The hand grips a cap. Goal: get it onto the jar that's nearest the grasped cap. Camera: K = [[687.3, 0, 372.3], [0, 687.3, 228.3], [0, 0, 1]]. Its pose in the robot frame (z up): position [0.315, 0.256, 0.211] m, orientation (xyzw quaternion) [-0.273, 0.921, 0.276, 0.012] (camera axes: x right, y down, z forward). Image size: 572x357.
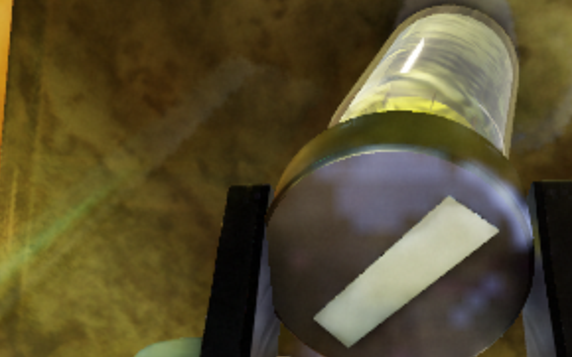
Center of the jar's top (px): (404, 188)
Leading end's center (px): (399, 231)
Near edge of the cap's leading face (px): (434, 112)
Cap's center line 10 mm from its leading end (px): (397, 262)
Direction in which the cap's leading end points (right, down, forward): [0.07, -0.51, 0.86]
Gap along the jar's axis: 27.8 mm
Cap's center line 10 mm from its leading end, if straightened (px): (391, 262)
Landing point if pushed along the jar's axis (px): (418, 164)
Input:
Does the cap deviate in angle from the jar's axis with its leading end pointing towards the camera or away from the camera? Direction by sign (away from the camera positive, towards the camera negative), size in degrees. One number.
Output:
1
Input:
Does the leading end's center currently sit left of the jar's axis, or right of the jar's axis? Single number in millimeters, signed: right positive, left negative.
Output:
1.4
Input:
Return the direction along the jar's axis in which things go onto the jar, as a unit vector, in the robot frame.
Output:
[0.00, 0.00, -1.00]
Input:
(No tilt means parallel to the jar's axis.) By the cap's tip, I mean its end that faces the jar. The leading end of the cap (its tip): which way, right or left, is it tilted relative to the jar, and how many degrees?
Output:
Left, 6°
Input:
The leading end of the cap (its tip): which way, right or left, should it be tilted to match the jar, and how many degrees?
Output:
Right, 6°
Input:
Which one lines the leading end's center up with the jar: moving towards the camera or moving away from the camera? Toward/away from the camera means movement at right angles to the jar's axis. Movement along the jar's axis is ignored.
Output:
Away
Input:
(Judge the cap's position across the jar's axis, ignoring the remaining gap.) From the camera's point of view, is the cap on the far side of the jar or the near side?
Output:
The near side
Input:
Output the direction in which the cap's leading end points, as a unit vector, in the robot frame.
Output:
[0.09, 0.05, -0.99]
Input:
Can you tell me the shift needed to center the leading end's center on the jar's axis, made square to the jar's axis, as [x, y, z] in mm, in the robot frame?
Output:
[-0.6, 6.5, 0.0]
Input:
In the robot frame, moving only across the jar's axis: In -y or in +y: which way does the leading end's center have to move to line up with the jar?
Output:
+y
